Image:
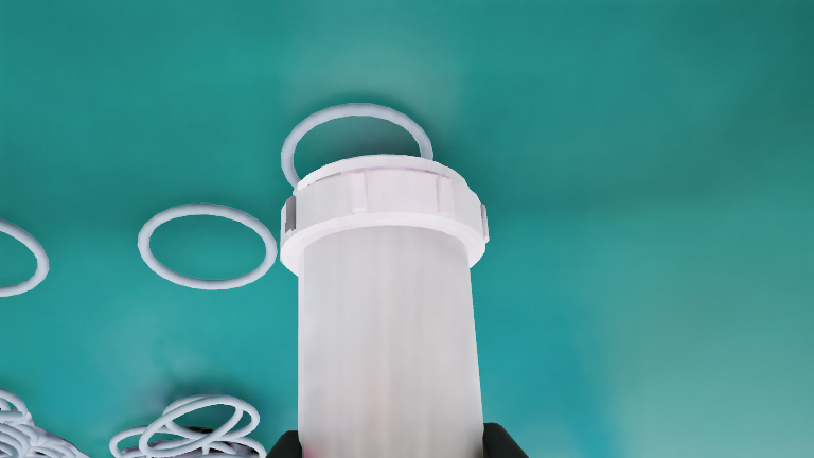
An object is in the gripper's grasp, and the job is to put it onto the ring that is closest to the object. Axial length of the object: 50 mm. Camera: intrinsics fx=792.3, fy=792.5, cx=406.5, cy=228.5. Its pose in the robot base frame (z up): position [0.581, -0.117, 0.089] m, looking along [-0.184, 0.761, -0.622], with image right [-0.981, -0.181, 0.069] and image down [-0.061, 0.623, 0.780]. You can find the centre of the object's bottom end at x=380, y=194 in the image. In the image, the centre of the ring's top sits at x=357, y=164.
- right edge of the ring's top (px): x=433, y=161
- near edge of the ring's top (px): x=353, y=108
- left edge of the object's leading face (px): x=292, y=197
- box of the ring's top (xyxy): [280, 108, 433, 213]
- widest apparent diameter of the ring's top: 153 px
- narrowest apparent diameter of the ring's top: 105 px
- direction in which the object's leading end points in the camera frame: [-0.05, -0.92, 0.40]
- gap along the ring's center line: 8.1 mm
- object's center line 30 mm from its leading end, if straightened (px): x=392, y=371
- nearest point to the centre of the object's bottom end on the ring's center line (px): x=359, y=203
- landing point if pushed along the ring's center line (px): x=378, y=155

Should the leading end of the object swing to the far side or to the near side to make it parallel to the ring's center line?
far side

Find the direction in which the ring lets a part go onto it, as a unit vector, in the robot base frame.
[0.00, 0.00, -1.00]

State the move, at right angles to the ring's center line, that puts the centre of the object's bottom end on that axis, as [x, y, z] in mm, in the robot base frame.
[3.0, 2.5, 0.0]

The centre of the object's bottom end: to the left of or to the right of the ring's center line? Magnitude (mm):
right, 3.4 mm

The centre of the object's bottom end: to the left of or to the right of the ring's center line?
right

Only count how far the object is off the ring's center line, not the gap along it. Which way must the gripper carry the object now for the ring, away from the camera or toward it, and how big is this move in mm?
Away from the camera, 1.9 mm.

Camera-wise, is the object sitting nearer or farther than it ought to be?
nearer

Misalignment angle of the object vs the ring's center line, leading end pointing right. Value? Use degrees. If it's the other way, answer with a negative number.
1

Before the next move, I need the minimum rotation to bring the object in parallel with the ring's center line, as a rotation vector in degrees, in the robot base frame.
[15, 2, 0]

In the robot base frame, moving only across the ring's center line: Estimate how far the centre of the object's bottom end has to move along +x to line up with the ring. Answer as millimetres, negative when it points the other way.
3.0
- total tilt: 15 degrees
